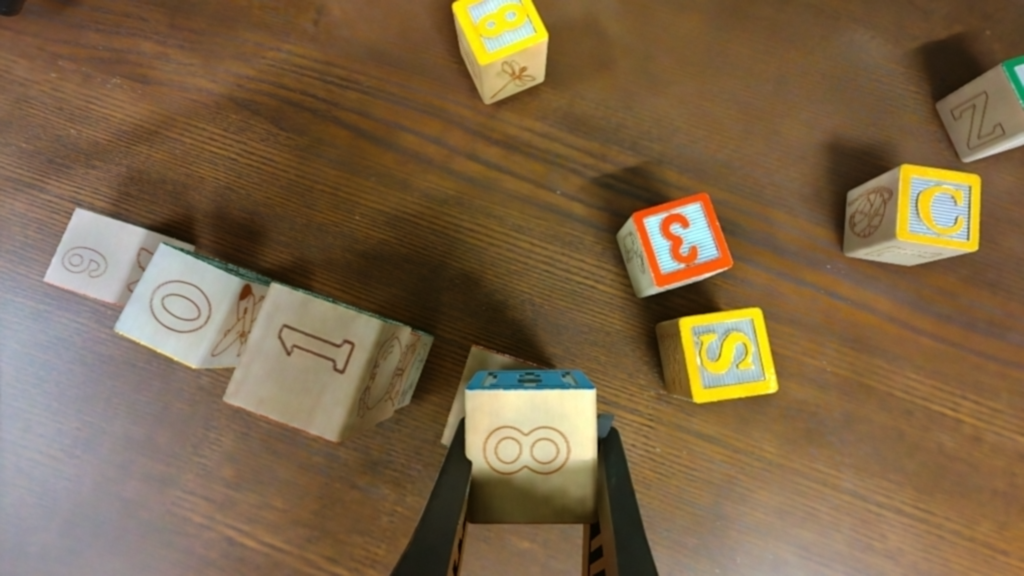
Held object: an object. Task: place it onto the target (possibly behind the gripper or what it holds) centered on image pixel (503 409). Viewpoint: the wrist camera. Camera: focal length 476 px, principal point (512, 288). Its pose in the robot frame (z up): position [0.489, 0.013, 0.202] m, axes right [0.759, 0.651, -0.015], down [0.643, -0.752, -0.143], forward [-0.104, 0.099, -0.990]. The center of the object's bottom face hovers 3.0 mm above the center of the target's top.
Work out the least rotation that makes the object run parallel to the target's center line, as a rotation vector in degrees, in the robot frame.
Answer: [-5, -3, 0]
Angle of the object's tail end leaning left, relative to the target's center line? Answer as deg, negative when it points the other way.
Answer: +1
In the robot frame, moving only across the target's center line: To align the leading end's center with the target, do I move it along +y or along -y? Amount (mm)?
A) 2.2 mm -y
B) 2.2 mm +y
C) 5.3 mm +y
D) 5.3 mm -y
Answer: A
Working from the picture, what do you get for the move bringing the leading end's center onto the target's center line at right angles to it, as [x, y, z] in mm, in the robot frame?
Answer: [-7.9, -2.2, 0.0]
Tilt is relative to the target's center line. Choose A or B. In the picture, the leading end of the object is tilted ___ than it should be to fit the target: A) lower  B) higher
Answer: B
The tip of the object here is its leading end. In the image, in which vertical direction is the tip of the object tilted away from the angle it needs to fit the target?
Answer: Up
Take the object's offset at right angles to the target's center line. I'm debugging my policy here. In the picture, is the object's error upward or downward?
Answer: Downward
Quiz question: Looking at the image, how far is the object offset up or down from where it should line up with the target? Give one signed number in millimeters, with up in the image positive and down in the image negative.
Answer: -3.5 mm
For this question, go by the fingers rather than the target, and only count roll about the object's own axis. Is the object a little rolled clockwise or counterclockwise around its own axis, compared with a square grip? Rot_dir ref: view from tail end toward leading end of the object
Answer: counterclockwise
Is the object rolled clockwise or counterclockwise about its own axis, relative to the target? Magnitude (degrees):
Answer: 18° counterclockwise
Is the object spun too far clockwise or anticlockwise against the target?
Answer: anticlockwise
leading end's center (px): (529, 423)
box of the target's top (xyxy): [439, 344, 566, 477]
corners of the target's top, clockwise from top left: (472, 344), (566, 374), (536, 477), (439, 445)
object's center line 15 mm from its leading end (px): (530, 438)
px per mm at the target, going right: 3.4
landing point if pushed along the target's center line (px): (529, 421)
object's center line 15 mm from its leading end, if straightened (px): (531, 431)
